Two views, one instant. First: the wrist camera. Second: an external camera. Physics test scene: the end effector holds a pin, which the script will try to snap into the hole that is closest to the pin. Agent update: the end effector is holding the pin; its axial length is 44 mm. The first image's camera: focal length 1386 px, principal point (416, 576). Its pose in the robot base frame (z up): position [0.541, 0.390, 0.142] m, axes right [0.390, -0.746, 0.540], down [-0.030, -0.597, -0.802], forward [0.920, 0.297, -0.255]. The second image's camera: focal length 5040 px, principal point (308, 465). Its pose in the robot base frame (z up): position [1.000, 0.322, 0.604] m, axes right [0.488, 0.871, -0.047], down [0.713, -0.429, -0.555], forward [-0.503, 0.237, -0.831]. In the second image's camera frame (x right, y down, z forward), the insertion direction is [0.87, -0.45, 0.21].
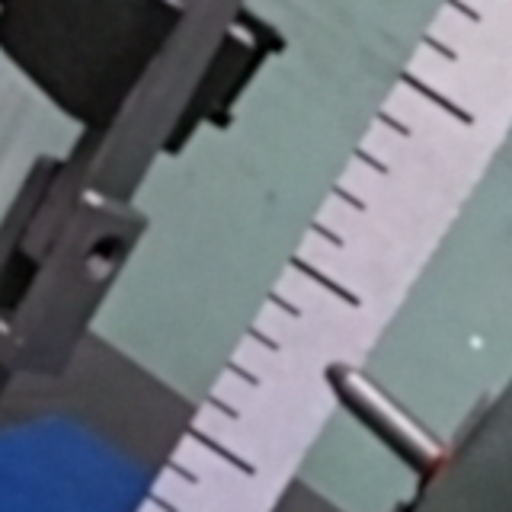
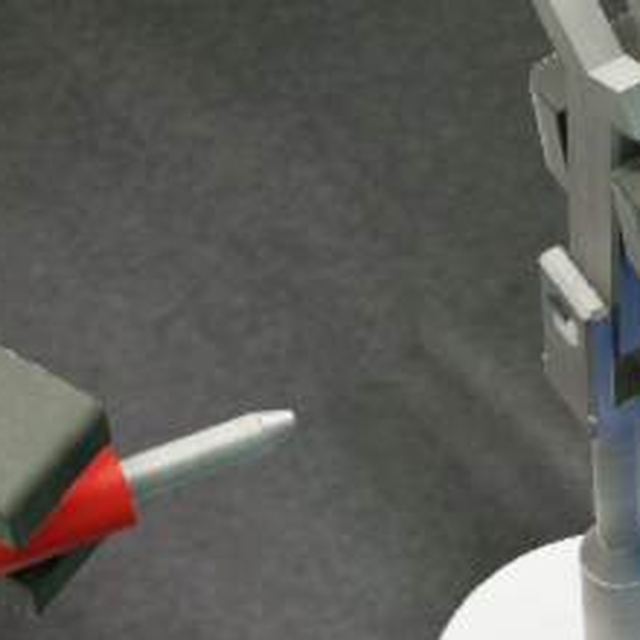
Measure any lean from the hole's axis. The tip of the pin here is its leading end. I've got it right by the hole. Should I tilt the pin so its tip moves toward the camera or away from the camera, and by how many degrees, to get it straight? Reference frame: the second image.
Tip away from the camera, 6°

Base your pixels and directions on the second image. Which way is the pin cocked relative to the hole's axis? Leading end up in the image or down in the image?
down

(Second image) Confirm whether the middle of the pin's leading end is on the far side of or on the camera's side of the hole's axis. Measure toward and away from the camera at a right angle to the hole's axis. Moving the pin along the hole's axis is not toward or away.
camera's side

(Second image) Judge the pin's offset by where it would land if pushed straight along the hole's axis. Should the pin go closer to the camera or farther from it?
Farther
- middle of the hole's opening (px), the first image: (103, 256)
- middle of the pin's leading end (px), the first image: (330, 368)
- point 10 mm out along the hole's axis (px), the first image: (153, 298)
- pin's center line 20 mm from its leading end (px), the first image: (436, 464)
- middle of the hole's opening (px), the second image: (564, 319)
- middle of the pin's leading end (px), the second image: (295, 419)
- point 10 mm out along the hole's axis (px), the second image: (492, 355)
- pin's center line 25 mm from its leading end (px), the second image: (96, 491)
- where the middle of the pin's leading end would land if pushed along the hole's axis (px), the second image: (562, 283)
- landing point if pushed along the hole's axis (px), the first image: (132, 207)
